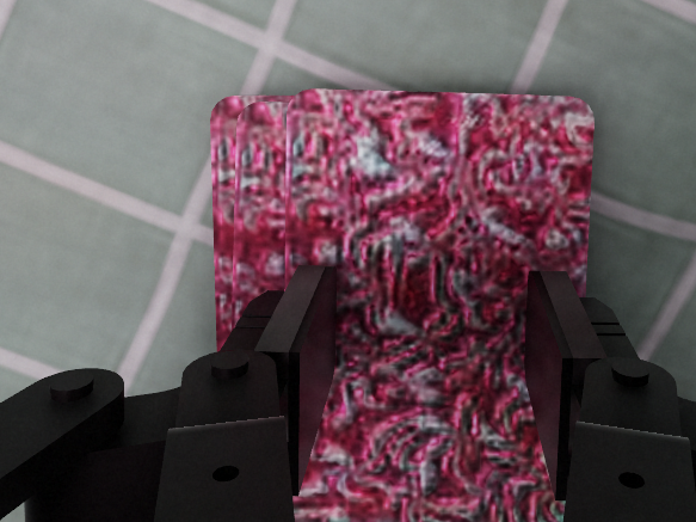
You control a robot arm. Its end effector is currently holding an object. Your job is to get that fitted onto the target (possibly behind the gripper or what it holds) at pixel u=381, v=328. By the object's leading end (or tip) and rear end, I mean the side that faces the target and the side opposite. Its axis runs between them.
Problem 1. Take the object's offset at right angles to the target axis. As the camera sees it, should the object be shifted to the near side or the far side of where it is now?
the far side

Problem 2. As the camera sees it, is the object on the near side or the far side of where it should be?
the near side

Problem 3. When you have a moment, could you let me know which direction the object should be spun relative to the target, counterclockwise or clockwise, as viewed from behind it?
Clockwise

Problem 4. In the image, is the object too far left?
Yes
